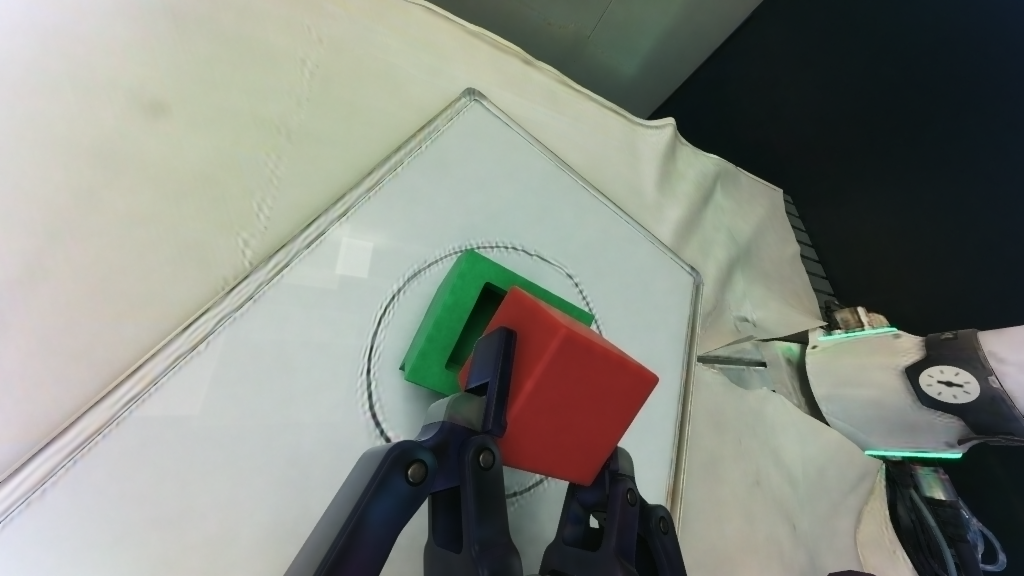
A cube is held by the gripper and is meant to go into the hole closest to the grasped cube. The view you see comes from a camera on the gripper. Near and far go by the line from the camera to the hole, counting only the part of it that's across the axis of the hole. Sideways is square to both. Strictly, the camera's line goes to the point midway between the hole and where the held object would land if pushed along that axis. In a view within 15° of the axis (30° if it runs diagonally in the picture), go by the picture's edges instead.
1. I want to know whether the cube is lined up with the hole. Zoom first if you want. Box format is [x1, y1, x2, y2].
[400, 240, 630, 470]
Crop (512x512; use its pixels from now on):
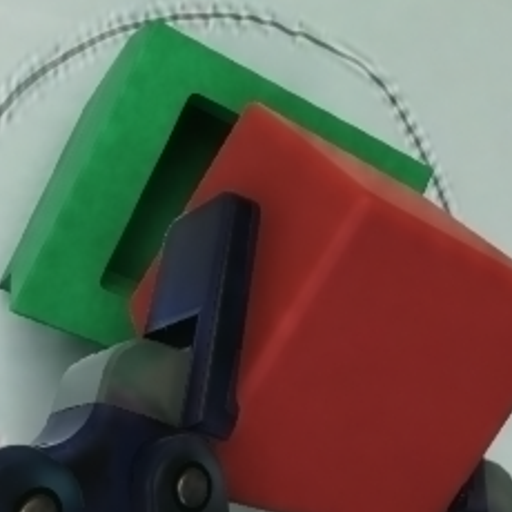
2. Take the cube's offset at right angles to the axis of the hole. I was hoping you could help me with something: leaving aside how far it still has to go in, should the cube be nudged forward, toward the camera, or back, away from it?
forward
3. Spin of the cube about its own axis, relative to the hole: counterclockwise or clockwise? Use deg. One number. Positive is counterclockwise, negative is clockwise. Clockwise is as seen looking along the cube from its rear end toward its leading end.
-1
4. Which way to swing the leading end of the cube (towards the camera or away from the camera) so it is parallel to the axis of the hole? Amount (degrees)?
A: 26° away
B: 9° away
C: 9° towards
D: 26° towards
B
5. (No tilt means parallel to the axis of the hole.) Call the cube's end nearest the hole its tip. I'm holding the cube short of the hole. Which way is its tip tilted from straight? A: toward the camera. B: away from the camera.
A
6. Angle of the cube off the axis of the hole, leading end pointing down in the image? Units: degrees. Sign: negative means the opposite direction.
-13
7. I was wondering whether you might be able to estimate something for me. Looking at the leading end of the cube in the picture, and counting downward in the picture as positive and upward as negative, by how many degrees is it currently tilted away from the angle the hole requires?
-13°
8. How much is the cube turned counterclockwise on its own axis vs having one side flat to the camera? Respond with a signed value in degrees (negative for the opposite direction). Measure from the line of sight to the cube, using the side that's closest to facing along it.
23
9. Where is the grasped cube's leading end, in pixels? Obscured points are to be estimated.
(280, 245)
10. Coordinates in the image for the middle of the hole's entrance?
(236, 228)
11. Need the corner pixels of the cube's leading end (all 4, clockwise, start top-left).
(248, 97), (419, 192), (306, 371), (124, 304)
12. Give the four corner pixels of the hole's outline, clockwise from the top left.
(191, 90), (359, 176), (278, 359), (96, 286)
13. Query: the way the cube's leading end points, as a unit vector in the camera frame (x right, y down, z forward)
[-0.32, -0.27, 0.91]
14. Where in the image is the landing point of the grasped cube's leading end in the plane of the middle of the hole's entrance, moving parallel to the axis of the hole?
(243, 226)
